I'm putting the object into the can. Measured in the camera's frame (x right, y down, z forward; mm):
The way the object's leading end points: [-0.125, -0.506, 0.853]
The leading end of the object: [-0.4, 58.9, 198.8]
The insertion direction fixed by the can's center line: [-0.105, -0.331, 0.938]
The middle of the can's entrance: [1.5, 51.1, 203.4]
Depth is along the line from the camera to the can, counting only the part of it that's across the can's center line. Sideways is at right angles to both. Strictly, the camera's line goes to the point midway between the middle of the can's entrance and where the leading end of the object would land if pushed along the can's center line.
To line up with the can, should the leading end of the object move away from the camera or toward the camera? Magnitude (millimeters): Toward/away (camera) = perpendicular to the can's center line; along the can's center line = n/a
5 mm toward
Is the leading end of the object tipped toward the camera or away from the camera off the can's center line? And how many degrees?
11° toward
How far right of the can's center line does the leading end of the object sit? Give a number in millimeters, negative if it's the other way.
-3
